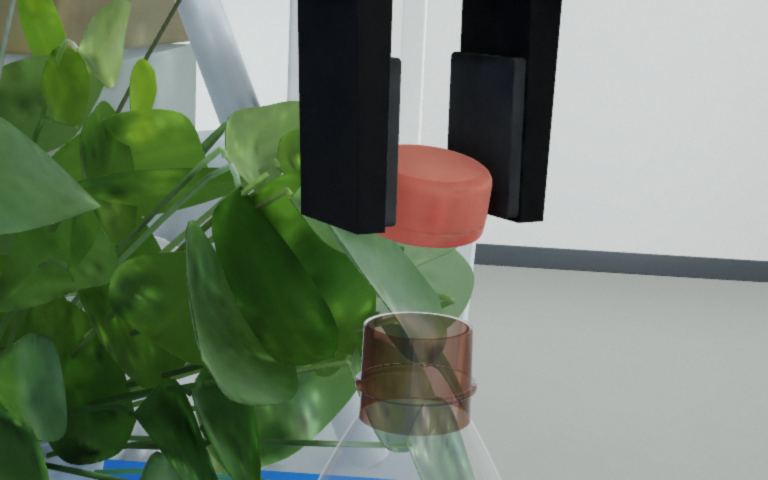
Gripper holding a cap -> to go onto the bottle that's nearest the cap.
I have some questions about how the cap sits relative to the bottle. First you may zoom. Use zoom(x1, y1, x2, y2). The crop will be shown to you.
zoom(300, 90, 590, 380)
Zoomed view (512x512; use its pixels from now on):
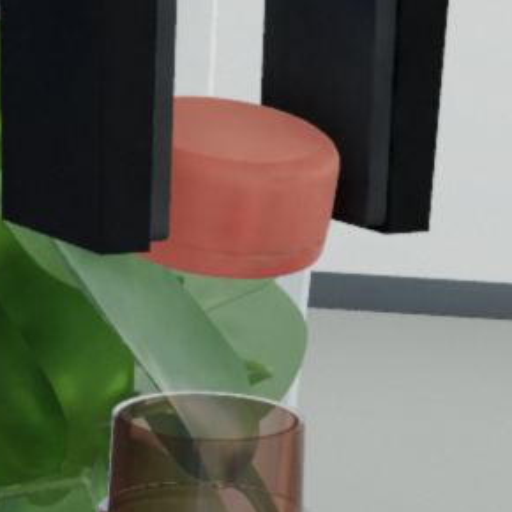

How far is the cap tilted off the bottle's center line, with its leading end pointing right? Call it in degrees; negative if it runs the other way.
-5.5

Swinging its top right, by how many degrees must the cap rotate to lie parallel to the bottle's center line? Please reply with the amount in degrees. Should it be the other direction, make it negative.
-5.5
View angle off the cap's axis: 69.3 degrees

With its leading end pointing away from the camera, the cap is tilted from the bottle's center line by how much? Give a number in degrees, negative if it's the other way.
10.0

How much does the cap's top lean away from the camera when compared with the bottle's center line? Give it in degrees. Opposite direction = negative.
-10.0
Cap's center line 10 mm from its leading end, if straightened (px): (214, 160)
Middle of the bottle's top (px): (209, 415)
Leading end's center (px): (211, 236)

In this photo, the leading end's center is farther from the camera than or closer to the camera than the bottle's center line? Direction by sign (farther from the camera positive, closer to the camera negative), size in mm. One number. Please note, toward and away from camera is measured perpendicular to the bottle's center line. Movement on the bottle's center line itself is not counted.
5
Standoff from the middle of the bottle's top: 23 mm
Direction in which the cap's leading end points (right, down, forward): [-0.13, 0.92, 0.37]
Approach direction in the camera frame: [-0.04, 0.98, 0.20]
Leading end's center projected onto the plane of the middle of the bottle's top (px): (202, 405)

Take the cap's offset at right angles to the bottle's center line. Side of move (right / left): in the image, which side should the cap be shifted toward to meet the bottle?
Right

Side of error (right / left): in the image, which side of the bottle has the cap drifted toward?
Left
